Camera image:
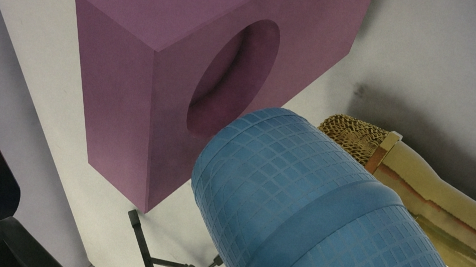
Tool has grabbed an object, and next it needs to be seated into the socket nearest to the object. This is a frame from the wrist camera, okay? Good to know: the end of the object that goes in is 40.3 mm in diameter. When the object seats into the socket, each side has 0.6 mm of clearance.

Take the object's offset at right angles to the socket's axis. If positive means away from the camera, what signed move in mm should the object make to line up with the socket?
+1.9 mm
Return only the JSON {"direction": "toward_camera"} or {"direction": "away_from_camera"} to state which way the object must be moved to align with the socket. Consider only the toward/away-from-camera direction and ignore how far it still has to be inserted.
{"direction": "away_from_camera"}
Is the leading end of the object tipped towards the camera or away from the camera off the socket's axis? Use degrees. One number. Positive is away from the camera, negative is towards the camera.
+14.8
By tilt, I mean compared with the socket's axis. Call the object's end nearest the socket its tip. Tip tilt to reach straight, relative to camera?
14.8° toward the camera.
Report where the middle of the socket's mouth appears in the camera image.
(235, 81)
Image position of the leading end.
(242, 151)
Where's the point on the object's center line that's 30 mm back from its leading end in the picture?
(305, 231)
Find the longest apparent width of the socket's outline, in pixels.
141 px
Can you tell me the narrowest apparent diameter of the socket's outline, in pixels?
55 px
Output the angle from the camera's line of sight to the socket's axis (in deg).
66.8 deg
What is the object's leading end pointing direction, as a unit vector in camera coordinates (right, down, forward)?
[-0.51, -0.65, 0.56]
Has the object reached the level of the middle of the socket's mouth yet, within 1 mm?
No
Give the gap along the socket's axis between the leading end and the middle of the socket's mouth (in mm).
15.4 mm
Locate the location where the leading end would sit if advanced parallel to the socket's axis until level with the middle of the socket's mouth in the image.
(203, 120)
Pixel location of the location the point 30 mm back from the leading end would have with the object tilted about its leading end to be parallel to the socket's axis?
(328, 217)
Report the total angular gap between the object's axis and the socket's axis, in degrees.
18.6 deg
